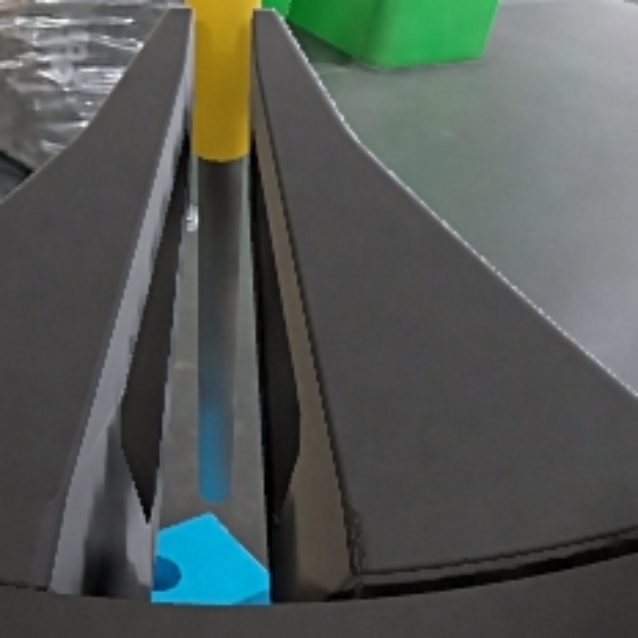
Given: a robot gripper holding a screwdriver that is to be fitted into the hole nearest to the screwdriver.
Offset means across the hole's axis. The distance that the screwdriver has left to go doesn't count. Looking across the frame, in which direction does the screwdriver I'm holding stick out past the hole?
To the right.

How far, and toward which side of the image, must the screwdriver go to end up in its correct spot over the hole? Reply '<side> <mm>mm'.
left 7.0mm

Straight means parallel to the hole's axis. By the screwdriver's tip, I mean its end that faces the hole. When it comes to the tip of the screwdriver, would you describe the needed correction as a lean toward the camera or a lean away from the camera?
Toward

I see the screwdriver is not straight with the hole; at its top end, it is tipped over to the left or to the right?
It is tipped to the left.

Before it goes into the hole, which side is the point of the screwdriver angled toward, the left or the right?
It's angled toward the right.

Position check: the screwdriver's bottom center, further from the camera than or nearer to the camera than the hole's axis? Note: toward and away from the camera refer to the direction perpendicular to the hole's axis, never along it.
Further

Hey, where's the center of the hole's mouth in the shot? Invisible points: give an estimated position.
(156, 573)

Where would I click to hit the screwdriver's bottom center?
(215, 492)

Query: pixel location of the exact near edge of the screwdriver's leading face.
(212, 504)

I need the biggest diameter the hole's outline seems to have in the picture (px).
51 px

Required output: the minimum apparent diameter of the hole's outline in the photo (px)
35 px

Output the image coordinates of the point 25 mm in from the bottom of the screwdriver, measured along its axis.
(216, 426)

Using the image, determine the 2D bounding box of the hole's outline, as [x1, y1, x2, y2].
[130, 555, 180, 591]

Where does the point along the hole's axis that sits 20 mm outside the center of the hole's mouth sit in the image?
(170, 522)

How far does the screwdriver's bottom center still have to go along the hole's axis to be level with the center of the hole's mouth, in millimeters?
23.5 mm

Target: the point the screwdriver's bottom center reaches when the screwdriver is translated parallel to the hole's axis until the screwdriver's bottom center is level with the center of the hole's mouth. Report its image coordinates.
(196, 552)

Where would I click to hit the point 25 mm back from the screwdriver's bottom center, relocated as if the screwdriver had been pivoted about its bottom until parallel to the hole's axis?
(238, 414)
